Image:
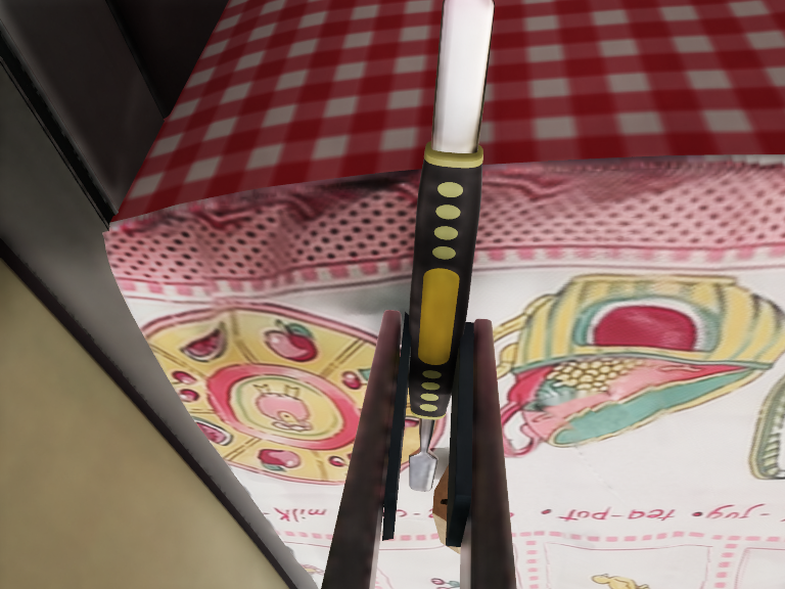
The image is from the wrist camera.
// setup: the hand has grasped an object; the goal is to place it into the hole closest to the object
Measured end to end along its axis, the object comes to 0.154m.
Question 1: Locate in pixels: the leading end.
[420, 491]
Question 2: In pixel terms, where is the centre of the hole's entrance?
[453, 502]
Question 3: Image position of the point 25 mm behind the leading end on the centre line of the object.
[424, 450]
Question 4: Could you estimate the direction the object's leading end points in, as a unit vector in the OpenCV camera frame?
[-0.02, 0.68, 0.73]
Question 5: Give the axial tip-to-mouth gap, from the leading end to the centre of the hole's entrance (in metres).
0.0116
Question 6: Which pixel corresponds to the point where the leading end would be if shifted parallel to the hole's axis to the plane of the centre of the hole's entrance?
[425, 507]
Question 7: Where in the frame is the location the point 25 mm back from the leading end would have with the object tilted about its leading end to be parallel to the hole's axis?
[407, 449]
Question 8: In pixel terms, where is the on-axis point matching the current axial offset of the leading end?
[449, 484]
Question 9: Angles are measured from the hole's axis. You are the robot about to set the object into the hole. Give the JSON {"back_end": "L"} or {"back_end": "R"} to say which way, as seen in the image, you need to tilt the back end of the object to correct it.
{"back_end": "L"}
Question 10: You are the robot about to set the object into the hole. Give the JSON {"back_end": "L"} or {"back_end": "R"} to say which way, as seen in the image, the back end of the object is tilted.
{"back_end": "R"}
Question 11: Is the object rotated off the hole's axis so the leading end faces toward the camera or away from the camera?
away
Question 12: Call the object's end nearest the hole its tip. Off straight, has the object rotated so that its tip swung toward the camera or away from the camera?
Away from the camera
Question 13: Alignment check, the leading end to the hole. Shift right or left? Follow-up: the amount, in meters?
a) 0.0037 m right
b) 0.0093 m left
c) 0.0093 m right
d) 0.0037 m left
c
